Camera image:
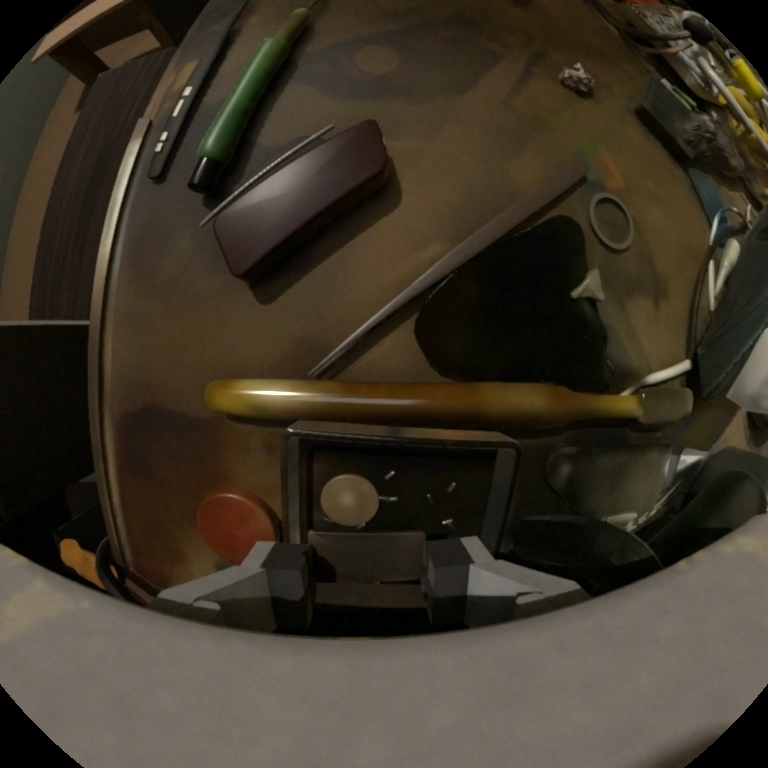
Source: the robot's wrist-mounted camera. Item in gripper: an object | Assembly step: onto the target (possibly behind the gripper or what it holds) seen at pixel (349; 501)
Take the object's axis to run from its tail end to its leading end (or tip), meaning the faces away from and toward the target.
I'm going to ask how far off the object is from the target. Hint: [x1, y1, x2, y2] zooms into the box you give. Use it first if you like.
[250, 440, 450, 640]
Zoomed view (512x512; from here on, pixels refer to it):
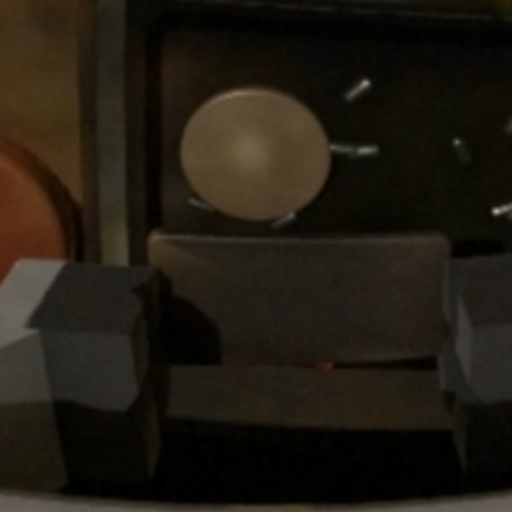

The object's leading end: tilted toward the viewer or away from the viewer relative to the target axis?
away

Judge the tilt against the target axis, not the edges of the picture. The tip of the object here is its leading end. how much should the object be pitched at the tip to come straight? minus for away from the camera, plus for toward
+8°

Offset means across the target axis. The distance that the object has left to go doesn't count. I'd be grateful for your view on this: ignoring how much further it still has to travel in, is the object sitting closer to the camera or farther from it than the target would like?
farther

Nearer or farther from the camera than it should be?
farther

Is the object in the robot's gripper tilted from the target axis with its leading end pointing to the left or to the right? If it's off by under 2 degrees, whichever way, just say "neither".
neither

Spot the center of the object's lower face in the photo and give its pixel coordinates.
(302, 293)

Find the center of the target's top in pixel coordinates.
(255, 158)

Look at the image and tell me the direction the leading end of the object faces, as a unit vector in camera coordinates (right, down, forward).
[-0.05, 0.00, 1.00]

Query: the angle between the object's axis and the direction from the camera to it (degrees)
29

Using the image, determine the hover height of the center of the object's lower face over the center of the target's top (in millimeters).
27

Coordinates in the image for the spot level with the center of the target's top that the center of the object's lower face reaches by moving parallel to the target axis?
(304, 172)
